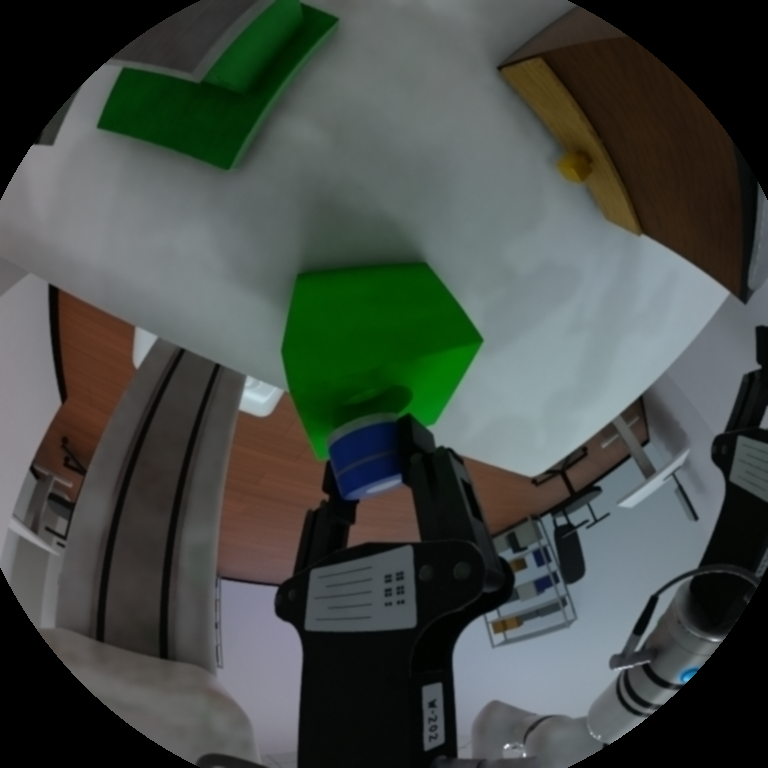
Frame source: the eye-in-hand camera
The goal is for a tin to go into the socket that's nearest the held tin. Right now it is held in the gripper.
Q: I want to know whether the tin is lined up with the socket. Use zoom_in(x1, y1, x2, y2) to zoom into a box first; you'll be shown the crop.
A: zoom_in(230, 330, 450, 550)
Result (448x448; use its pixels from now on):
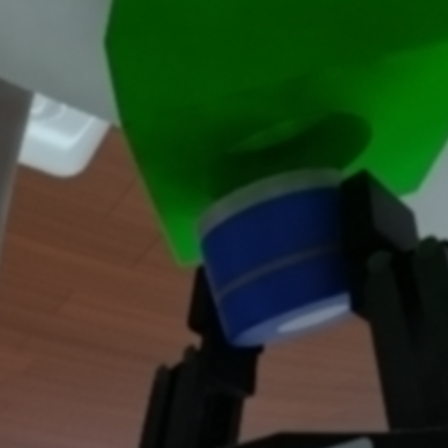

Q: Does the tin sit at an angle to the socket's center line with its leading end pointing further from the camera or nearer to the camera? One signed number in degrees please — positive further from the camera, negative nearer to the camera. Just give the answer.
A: 1

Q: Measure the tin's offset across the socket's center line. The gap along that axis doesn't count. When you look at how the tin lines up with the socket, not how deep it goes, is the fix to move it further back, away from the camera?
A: Yes

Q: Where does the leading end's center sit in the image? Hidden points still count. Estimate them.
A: (274, 208)

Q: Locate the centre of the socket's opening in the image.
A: (289, 163)

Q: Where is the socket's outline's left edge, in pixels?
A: (205, 193)

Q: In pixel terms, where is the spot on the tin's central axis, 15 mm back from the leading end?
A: (295, 268)

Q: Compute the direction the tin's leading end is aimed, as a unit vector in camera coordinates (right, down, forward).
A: [-0.33, -0.82, 0.46]

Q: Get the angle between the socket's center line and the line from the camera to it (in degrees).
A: 67

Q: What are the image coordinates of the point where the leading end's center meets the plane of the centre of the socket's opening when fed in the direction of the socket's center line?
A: (259, 166)

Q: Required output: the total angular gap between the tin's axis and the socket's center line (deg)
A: 1
